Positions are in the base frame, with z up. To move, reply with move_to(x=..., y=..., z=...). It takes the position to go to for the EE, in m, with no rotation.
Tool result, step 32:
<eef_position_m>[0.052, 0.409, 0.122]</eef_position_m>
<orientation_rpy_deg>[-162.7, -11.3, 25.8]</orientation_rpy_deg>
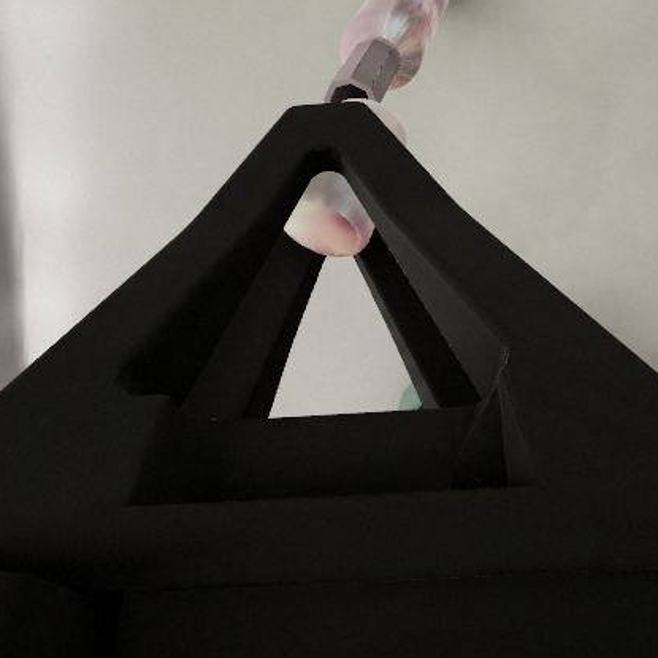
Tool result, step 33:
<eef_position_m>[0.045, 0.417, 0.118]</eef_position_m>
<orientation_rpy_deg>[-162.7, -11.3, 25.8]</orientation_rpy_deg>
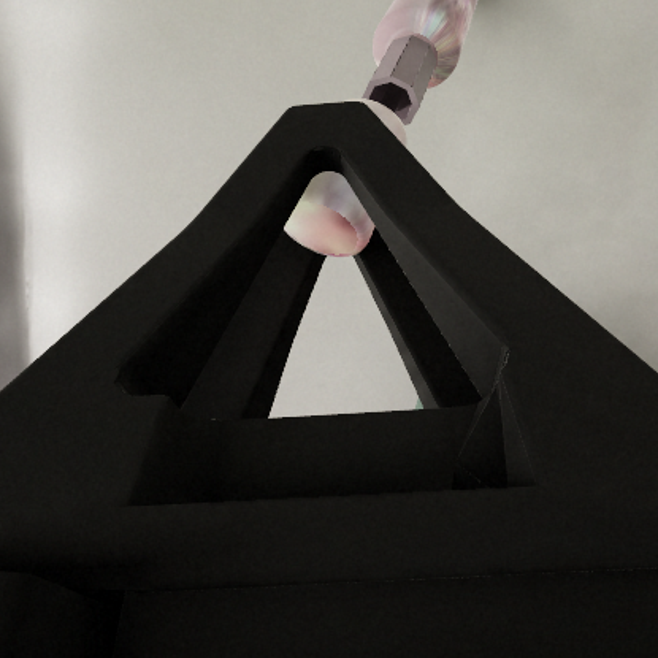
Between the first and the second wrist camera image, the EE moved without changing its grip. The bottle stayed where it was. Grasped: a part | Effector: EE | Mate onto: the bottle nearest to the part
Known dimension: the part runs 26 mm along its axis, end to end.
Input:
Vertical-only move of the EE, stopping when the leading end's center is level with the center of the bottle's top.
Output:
move_to(x=0.045, y=0.417, z=0.105)
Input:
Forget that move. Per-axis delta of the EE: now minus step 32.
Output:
[-0.007, 0.008, -0.004]
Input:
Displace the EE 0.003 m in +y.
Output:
move_to(x=0.045, y=0.420, z=0.118)
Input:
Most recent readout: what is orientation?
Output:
[-162.7, -11.3, 25.8]
